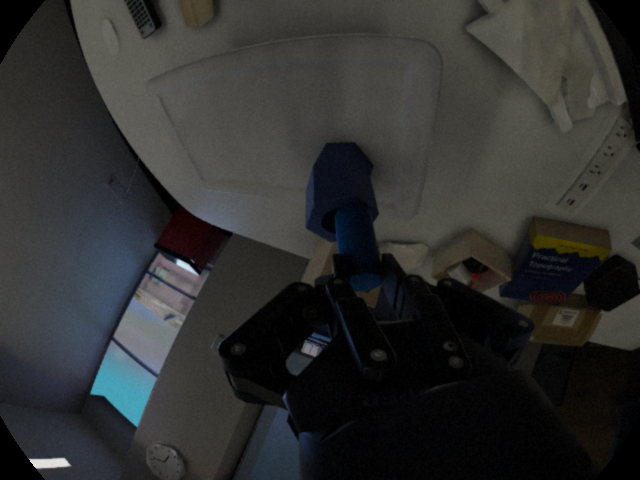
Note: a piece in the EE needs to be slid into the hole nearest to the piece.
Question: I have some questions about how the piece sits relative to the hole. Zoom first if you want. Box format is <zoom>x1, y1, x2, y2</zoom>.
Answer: <zoom>290, 170, 440, 320</zoom>
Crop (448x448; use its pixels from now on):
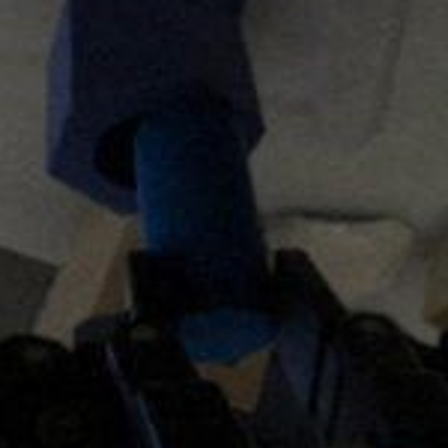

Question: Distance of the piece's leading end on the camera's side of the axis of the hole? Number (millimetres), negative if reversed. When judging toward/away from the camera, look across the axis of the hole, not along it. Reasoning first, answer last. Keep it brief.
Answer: Leading end at (187, 136), hole at (154, 154)
Gap along the axis ≈ 1.8 mm
Pushed straight in, it lands at (187, 131)
Its miss has a component of 18.6 px nearer to the camera
Scale that way ≈ 2.34 px/mm
Offset = 18.6 / 2.34 = 7.9 mm
Answer: 7.9

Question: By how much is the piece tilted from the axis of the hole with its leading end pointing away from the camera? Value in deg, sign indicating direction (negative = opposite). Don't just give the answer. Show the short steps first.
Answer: If it were straight, the piece would be seen about 50° from end-on
It's seen about 51° from end-on
Its tail end leans 51 - 50 = 1° further from the camera, so its leading end points nearer to the camera
Answer: -1

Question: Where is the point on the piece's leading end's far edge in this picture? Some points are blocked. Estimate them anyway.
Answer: (190, 169)

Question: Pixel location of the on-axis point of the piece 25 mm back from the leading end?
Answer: (199, 214)

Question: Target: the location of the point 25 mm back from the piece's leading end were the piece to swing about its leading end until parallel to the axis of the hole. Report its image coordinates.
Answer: (198, 213)

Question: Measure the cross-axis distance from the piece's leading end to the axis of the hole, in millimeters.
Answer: 12.5
